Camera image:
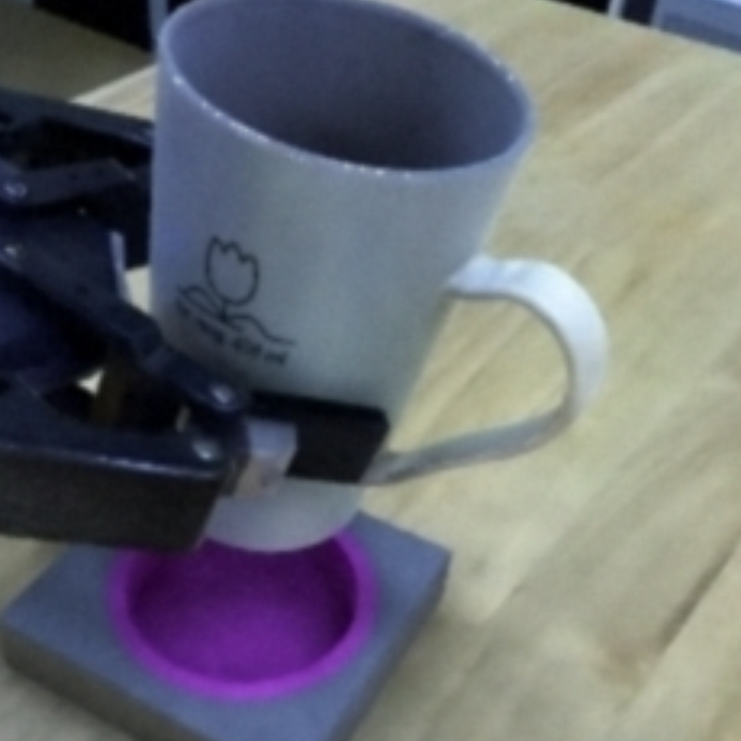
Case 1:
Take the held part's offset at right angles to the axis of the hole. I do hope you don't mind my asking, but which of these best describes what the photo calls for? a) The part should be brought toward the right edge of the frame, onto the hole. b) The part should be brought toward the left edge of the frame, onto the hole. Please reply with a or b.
b
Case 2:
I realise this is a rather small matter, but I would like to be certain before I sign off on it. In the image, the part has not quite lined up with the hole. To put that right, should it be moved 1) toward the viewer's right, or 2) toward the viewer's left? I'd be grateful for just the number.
2
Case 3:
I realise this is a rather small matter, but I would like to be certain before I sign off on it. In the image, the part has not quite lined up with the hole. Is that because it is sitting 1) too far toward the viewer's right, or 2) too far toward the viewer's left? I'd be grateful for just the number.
1
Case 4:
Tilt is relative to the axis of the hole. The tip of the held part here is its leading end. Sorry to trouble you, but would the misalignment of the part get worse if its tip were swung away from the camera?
Yes
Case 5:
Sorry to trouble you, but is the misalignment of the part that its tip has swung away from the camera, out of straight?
Yes
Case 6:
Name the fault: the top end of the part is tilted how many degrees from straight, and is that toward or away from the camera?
2 degrees toward the camera
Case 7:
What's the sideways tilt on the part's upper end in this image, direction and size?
Right, 9°
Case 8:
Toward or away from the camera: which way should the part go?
Toward the camera
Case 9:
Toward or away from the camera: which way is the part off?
Away from the camera
